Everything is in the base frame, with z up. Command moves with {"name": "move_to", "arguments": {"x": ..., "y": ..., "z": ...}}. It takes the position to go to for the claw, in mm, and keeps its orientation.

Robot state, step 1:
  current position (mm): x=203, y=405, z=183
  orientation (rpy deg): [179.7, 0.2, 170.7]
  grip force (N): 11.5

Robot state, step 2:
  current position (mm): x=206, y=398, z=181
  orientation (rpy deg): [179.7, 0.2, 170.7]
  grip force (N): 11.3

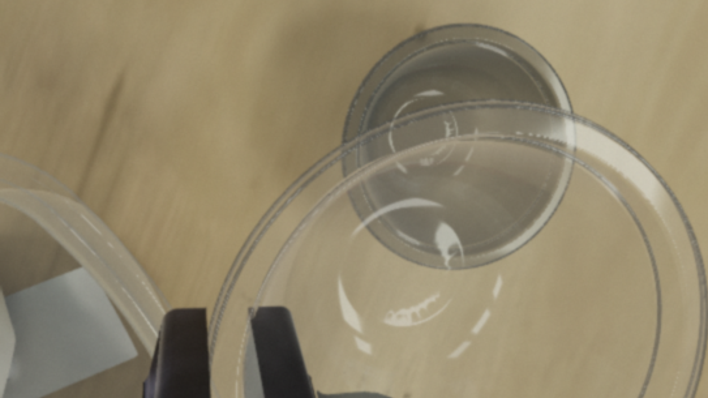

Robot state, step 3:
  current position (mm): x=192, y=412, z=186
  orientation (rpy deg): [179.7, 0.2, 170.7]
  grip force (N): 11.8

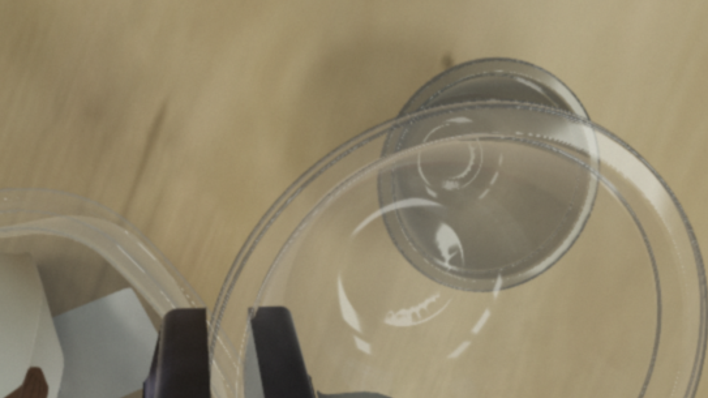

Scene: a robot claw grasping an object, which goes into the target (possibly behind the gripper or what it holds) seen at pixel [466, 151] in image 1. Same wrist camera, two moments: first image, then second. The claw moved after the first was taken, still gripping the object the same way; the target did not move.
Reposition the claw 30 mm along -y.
{"name": "move_to", "arguments": {"x": 192, "y": 382, "z": 186}}
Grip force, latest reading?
11.8 N
